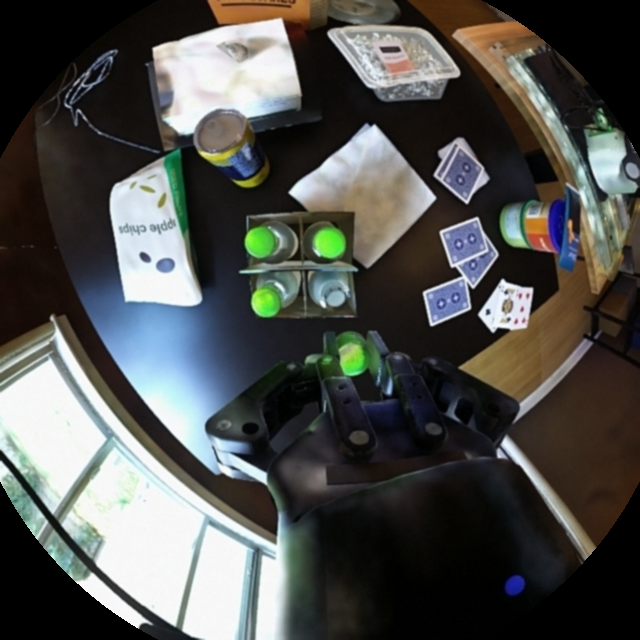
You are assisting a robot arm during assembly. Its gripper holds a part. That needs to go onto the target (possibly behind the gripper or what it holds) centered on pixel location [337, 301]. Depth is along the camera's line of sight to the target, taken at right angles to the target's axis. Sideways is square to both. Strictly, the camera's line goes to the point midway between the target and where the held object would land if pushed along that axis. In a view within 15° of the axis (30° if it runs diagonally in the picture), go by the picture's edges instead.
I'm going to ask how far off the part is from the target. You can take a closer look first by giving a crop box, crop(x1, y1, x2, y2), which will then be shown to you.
crop(280, 280, 390, 390)
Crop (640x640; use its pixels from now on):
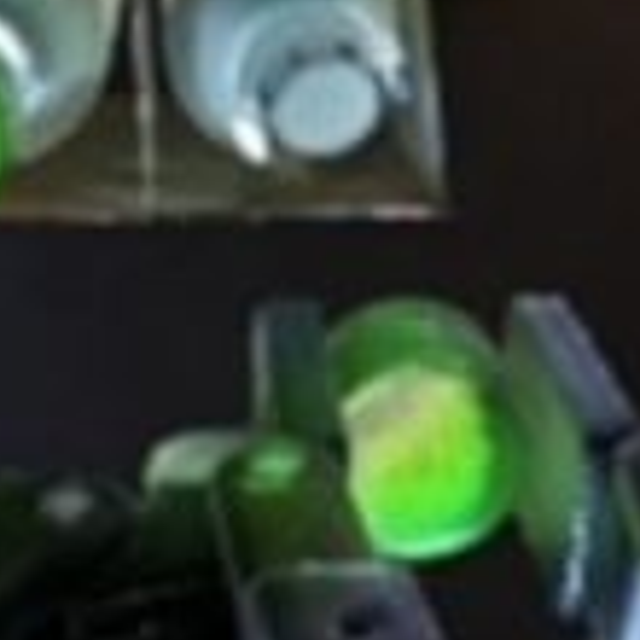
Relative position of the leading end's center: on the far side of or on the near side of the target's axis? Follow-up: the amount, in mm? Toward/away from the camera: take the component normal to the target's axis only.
far side, 23.6 mm
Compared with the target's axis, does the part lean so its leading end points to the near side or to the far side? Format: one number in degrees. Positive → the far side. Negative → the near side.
-3.1
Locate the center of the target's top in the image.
(334, 124)
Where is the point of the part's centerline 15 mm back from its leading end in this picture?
(422, 454)
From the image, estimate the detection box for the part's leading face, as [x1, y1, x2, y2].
[295, 298, 501, 487]
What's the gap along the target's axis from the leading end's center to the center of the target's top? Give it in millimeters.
Can't tell exactly when looking along the axis: probably 31 to 53 mm. A side view would help.
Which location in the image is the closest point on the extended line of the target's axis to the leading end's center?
(375, 205)
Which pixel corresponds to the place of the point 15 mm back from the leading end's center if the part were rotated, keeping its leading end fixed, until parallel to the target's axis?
(420, 448)
